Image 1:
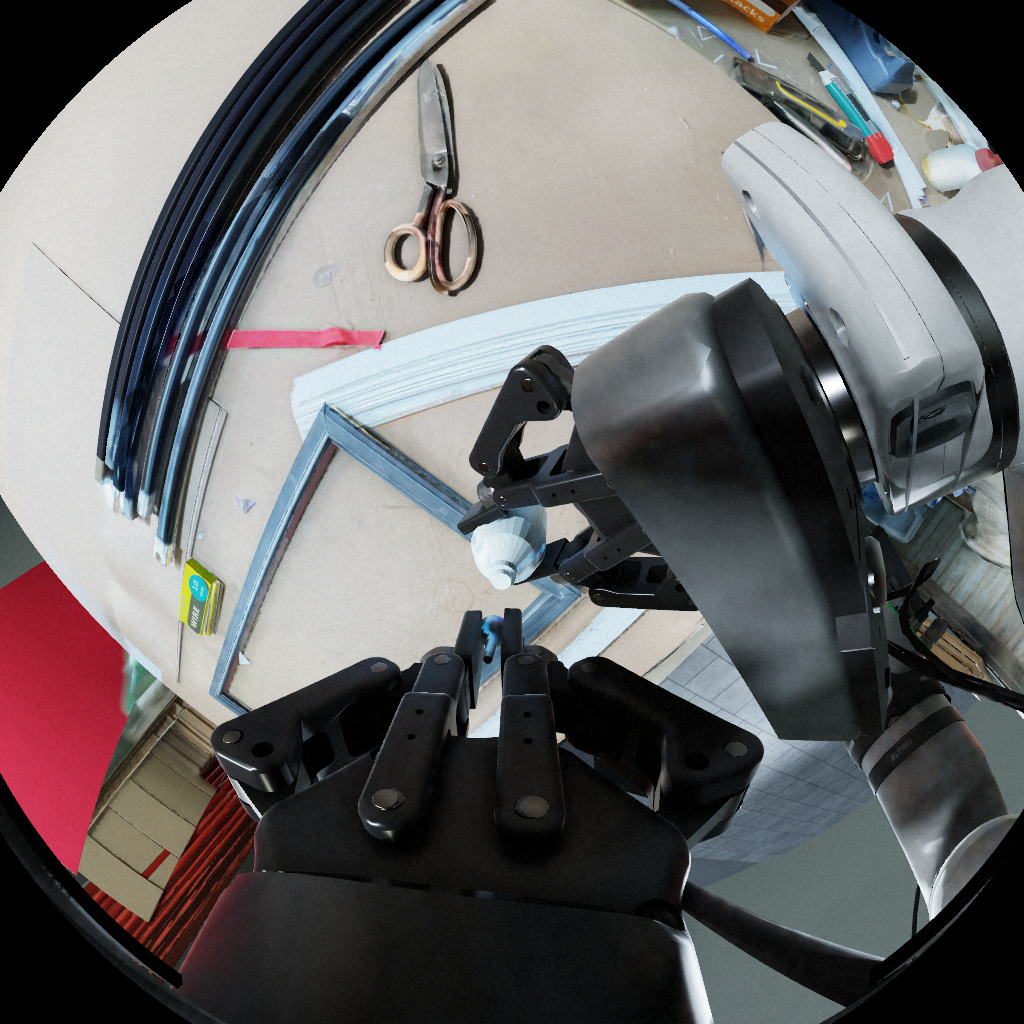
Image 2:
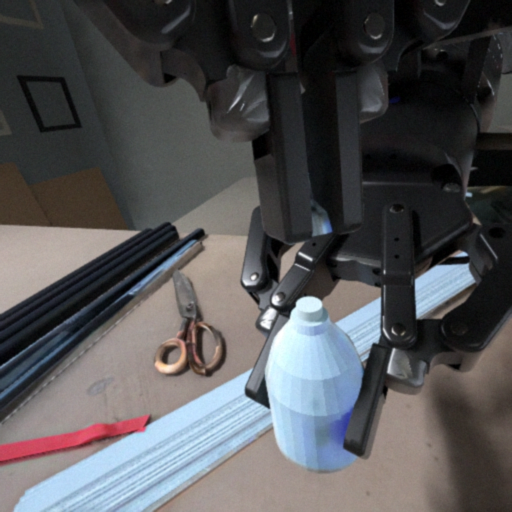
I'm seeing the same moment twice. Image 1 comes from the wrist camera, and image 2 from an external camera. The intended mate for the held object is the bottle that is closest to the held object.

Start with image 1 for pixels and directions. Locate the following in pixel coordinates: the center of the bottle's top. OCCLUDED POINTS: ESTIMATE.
(501, 581)
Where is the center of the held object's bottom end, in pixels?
(493, 630)
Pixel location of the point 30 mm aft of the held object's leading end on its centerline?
(486, 656)
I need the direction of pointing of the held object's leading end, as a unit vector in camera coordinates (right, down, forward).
[0.04, -0.02, 1.00]
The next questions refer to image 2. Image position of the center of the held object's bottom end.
(310, 235)
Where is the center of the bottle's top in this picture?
(308, 304)
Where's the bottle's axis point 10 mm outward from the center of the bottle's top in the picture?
(307, 279)
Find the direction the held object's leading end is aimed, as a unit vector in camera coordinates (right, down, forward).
[0.20, 0.98, 0.09]
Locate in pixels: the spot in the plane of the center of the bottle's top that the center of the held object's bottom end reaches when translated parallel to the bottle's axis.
(313, 313)
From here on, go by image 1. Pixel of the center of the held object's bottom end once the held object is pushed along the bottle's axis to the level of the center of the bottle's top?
(499, 591)
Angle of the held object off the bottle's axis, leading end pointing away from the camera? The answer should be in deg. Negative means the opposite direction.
22
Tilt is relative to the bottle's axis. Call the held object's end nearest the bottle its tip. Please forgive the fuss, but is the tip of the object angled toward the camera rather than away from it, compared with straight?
No
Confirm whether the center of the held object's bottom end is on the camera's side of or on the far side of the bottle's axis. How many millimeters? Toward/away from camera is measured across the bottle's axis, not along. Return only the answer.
Far side, 6 mm
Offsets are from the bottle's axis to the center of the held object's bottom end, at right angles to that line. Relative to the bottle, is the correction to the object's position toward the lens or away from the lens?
Toward the lens
